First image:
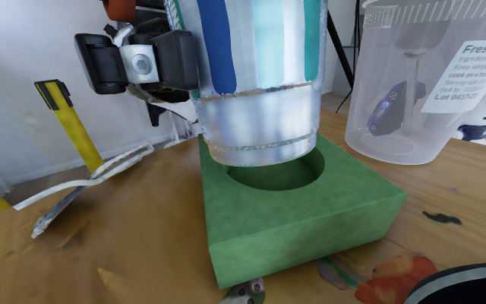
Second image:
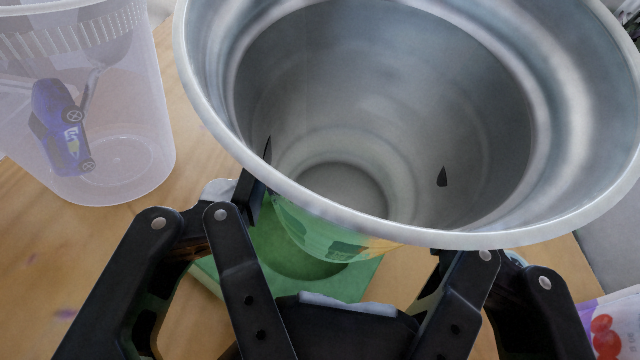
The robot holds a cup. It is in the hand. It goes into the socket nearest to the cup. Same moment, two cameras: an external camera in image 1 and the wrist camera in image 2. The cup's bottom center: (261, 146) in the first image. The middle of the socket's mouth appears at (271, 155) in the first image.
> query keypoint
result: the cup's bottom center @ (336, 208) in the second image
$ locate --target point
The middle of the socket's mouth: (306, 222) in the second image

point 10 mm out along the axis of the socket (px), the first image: (271, 144)
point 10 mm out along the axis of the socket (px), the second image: (309, 214)
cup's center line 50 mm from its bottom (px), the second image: (351, 172)
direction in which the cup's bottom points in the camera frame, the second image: [-0.08, 0.42, 0.90]
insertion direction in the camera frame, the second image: [-0.19, 0.60, 0.78]
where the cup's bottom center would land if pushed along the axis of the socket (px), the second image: (330, 220)
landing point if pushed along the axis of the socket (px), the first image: (261, 166)

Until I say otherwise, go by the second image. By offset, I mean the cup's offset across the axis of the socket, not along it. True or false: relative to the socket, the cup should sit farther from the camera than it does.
False

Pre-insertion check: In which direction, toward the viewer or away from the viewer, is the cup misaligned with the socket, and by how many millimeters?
Away from the viewer, 7.7 mm

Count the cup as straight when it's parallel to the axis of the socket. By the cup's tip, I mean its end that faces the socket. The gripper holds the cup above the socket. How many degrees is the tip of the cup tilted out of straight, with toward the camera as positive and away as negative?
-14°

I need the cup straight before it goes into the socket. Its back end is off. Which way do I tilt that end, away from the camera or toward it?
Away from the camera.

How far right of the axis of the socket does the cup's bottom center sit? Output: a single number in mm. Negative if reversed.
14.3

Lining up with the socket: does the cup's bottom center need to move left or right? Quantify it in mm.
left, 14.3 mm

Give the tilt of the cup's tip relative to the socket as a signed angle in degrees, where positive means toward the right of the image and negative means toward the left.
+2°

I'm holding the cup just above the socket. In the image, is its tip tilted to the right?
Yes
